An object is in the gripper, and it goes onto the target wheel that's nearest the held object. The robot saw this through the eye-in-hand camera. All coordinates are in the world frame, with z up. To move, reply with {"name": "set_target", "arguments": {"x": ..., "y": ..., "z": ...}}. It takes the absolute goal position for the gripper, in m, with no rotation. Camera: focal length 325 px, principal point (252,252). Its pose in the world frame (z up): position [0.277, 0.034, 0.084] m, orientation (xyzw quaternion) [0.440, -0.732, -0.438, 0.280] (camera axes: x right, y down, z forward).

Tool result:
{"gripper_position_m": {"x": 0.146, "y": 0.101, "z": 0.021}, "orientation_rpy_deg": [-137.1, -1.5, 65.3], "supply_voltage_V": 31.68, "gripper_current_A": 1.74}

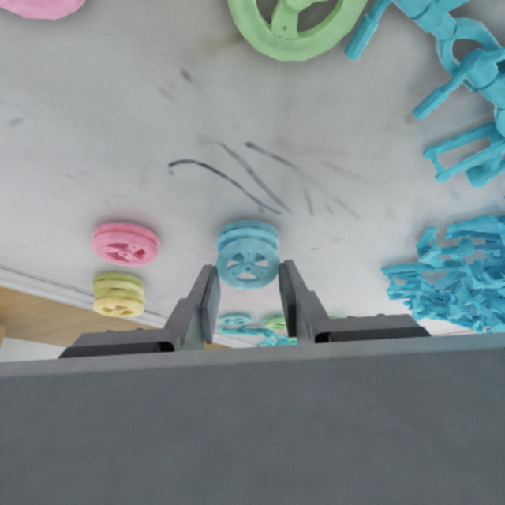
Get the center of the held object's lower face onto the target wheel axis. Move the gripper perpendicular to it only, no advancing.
{"name": "set_target", "arguments": {"x": 0.146, "y": 0.101, "z": 0.021}}
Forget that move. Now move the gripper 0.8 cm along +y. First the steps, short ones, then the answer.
Now at {"x": 0.146, "y": 0.101, "z": 0.021}
Move by {"x": 0.000, "y": 0.008, "z": 0.000}
x: 0.146 + 0.000 = 0.146
y: 0.101 + 0.008 = 0.109
z: 0.021 + 0.000 = 0.021
Answer: {"name": "set_target", "arguments": {"x": 0.146, "y": 0.109, "z": 0.021}}
